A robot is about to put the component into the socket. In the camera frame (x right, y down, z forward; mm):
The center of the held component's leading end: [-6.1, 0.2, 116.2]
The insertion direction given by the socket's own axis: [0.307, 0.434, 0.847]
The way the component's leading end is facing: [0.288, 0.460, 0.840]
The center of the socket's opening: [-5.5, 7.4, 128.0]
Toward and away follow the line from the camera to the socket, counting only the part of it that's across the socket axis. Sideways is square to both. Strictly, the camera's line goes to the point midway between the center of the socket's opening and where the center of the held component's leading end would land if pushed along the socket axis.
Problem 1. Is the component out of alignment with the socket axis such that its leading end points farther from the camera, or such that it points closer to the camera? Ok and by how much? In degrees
Closer, 1°
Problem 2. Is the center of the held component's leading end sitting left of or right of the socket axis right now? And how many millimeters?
Right, 4 mm
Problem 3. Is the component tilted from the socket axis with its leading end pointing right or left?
Left
